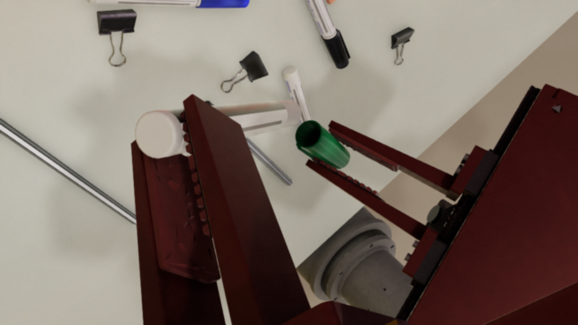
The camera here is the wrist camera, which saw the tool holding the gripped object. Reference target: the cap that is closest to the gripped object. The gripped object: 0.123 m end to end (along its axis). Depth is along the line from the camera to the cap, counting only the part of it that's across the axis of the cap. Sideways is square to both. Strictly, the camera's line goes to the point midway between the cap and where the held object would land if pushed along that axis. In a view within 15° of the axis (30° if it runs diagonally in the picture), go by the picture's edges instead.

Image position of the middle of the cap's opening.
(308, 134)

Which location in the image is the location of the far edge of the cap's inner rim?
(299, 127)

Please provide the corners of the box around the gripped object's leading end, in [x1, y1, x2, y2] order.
[277, 99, 302, 126]

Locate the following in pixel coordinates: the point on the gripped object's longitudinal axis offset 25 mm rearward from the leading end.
(273, 115)

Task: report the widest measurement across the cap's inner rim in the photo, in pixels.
27

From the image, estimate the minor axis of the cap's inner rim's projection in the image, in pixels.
22

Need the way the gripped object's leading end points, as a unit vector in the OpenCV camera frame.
[0.31, -0.15, 0.94]

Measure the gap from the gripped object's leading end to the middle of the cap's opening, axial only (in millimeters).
15.8

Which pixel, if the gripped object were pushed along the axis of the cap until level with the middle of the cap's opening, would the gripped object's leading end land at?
(303, 124)

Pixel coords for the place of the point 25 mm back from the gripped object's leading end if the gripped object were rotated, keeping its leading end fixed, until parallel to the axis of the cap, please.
(264, 93)

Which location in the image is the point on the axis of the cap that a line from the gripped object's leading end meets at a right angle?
(294, 123)

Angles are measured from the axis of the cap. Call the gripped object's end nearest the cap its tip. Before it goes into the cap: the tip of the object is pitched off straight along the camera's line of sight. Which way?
Away from the lens

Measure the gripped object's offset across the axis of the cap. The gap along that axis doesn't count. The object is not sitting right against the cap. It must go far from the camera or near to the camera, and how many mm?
Near to the camera, by 6.6 mm.

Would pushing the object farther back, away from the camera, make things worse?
Yes

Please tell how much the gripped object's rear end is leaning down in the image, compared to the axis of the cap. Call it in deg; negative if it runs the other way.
+13

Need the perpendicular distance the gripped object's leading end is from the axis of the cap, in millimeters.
7.1
